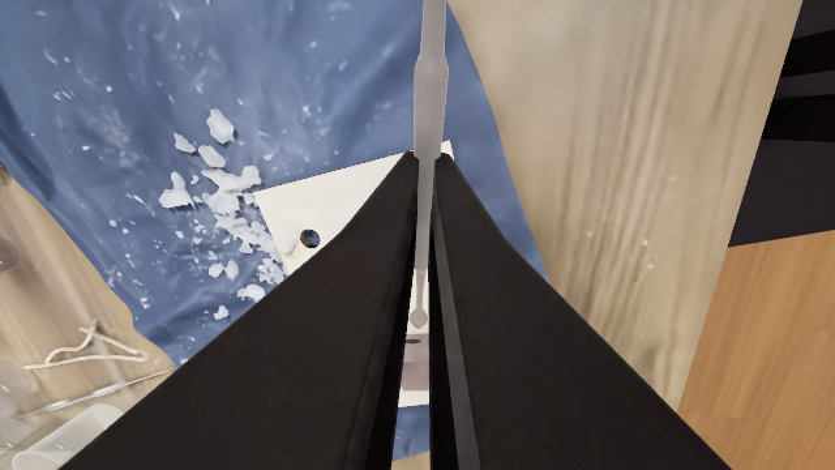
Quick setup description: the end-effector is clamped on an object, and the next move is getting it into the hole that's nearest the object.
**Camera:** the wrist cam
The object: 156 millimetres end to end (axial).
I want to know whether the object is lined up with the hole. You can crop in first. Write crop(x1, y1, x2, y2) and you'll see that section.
crop(350, 240, 490, 380)
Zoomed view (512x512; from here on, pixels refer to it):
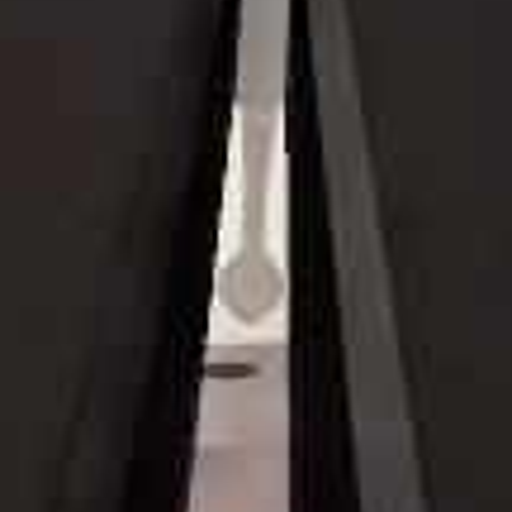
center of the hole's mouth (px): (226, 370)
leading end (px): (248, 325)
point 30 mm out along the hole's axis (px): (180, 213)
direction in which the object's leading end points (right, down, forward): [-0.02, 0.64, 0.77]
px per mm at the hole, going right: 8.5
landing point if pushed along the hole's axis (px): (252, 340)
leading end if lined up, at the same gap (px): (222, 356)
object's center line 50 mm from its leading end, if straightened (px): (169, 15)
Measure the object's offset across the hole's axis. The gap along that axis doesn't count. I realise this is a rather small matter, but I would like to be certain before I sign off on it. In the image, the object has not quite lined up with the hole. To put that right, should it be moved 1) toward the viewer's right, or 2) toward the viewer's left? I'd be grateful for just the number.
2
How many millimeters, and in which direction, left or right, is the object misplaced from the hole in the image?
3.9 mm, right
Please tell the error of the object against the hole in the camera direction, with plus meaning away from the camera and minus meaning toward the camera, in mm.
+2.9 mm
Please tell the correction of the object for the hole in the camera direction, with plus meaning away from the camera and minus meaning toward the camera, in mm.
-2.9 mm
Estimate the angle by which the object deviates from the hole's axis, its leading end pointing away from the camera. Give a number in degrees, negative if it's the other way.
12
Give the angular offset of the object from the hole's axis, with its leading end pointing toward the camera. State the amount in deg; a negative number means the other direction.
-12
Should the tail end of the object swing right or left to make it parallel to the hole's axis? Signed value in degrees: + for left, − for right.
7
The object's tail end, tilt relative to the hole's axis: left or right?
right
